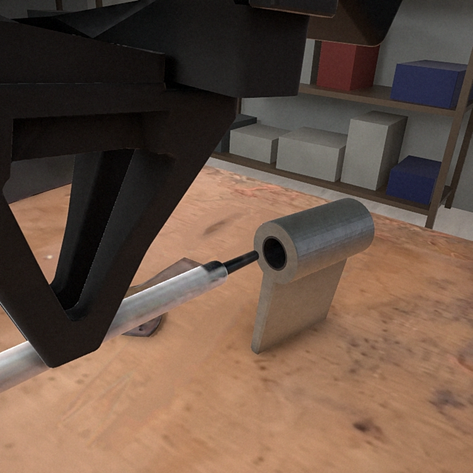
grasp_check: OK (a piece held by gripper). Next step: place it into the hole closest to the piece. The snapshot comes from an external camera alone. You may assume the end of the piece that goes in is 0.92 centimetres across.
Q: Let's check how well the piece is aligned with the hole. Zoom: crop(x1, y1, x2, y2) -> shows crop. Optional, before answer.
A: crop(160, 200, 280, 320)
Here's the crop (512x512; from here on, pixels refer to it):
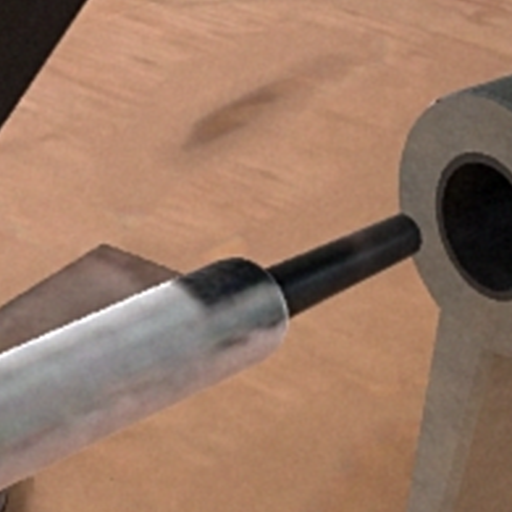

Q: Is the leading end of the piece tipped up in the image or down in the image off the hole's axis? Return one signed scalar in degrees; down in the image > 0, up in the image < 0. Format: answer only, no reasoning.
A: -4

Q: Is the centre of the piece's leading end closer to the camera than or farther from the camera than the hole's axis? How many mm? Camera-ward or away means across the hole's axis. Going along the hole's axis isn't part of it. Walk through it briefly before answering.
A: Leading end at (410, 232), hole at (487, 227)
Gap along the axis ≈ 6.8 mm
Pushed straight in, it lands at (466, 212)
Its miss has a component of 14.5 px farther from the camera
Scale that way ≈ 6.9 px/mm
Offset = 14.5 / 6.9 = 2.1 mm
Final answer: 2.1 mm farther

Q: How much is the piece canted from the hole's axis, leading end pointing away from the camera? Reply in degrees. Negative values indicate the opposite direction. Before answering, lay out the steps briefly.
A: If it were straight, the piece would be seen about 53° from end-on
It's seen about 50° from end-on
Its back end leans 53 - 50 = 3° closer to the camera, so its leading end points farther from the camera
Final answer: 3

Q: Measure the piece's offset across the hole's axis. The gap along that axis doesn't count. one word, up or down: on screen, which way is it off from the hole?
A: up

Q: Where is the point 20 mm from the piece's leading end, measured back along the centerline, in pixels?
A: (242, 309)

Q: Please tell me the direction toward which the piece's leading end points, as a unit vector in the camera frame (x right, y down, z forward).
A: [0.72, -0.30, 0.63]

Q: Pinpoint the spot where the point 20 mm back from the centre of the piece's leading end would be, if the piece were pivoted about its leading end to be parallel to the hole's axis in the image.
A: (229, 296)

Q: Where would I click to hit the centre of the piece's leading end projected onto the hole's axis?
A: (430, 247)
